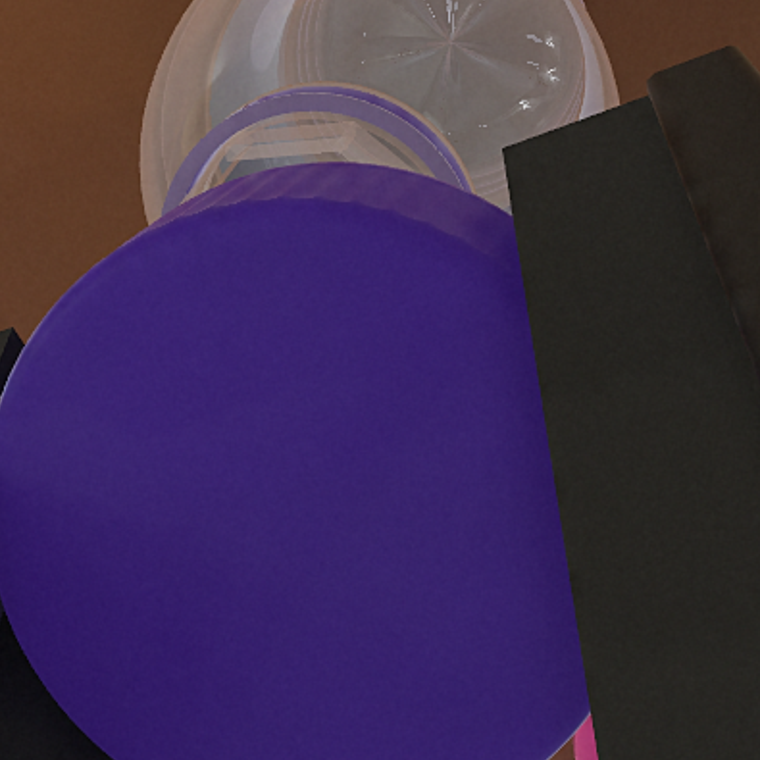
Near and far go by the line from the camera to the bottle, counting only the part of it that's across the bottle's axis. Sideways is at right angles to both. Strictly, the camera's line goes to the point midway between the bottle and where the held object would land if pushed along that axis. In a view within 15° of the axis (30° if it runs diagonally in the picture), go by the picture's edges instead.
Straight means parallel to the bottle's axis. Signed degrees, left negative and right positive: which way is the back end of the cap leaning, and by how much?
-4°

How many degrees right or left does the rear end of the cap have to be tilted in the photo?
4° right.

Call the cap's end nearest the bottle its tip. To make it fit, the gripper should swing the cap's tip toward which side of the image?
Left

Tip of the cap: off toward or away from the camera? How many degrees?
Away, 3°

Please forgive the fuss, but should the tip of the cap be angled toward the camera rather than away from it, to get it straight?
Yes

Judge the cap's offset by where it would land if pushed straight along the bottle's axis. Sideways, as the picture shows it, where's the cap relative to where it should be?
Too far right

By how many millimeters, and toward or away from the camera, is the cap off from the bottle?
8 mm toward the camera.

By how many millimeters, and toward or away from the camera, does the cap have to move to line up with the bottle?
8 mm away from the camera.
